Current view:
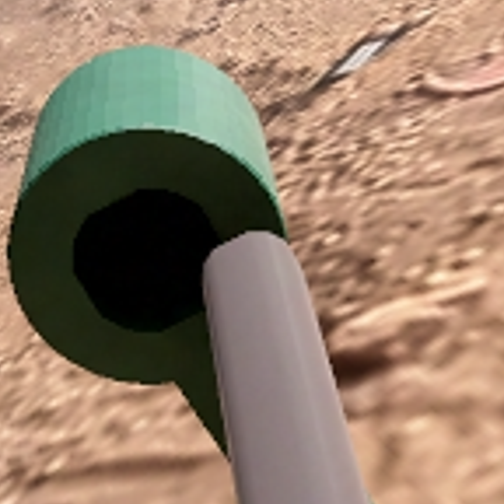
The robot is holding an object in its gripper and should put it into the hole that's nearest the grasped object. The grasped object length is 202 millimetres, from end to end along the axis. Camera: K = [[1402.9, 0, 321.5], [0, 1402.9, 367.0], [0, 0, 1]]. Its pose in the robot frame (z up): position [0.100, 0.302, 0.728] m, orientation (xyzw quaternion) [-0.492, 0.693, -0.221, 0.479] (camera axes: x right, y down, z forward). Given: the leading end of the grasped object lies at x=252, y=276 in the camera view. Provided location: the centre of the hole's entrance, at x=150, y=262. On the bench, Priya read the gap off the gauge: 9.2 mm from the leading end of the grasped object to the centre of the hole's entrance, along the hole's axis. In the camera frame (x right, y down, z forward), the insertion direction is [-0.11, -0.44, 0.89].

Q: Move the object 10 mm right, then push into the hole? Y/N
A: No. That move goes the wrong way. Tilt the object's rear end 6° to the near side, pivoting on its leading end. Move the object 10 mm left. Then guide it straight in.
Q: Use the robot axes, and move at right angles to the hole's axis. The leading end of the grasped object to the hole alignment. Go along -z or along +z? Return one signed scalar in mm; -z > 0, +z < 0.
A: -3
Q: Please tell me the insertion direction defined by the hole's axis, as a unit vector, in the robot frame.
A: [1.00, 0.06, 0.00]
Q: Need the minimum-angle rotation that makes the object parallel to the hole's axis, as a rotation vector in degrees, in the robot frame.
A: [0, 6, 1]
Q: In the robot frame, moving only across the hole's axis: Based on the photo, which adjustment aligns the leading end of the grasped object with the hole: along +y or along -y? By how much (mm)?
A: +y, 10 mm
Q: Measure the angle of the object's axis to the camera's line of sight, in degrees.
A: 29°
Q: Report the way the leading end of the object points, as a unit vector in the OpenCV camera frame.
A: [-0.15, -0.53, 0.84]
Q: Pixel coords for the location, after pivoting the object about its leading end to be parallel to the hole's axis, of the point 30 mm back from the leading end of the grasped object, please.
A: x=277, y=423
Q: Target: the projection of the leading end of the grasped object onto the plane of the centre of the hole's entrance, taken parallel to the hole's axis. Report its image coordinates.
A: x=246, y=242
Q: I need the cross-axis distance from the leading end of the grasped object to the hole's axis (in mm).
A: 10 mm
